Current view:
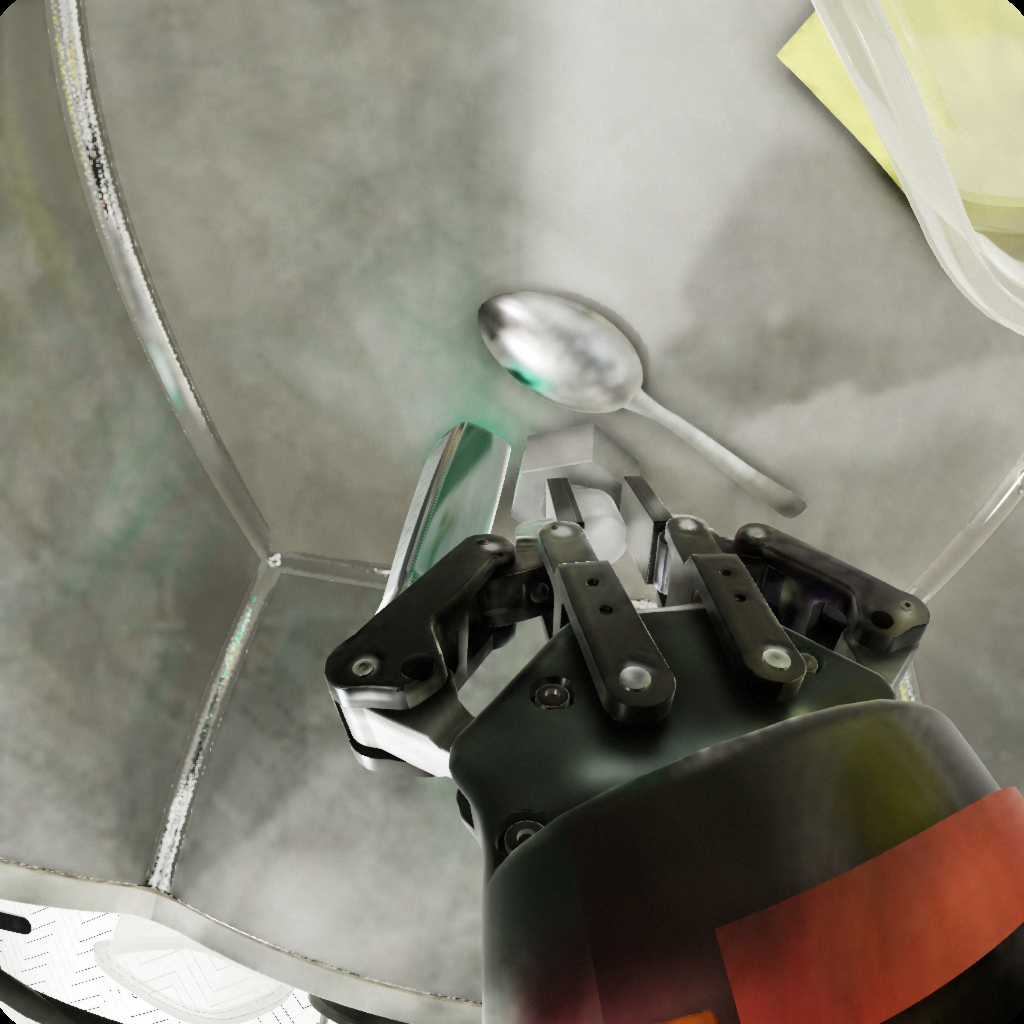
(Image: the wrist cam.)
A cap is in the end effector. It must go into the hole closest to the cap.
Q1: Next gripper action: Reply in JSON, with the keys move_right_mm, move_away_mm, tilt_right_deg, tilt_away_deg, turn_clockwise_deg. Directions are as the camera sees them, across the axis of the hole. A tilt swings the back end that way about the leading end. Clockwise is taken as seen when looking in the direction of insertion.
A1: {"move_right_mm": -4.8, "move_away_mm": 1.4, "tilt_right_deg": -14, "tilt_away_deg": 17, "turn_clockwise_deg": 0}
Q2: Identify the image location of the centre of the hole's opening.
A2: (573, 508)
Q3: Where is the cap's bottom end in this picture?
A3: (585, 515)
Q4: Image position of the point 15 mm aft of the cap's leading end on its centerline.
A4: (595, 538)
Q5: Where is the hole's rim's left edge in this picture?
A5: (539, 506)
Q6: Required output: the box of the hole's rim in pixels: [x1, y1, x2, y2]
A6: [539, 484, 607, 529]
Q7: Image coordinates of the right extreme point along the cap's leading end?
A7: (616, 513)
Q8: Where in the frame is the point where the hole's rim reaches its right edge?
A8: (607, 510)
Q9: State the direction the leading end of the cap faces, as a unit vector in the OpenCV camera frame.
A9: [-0.09, -0.53, 0.85]
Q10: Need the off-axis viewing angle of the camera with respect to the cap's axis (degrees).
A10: 35 degrees
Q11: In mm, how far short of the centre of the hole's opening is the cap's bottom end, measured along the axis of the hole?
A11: 4 mm
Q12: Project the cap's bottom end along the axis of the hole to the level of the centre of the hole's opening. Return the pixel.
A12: (586, 506)
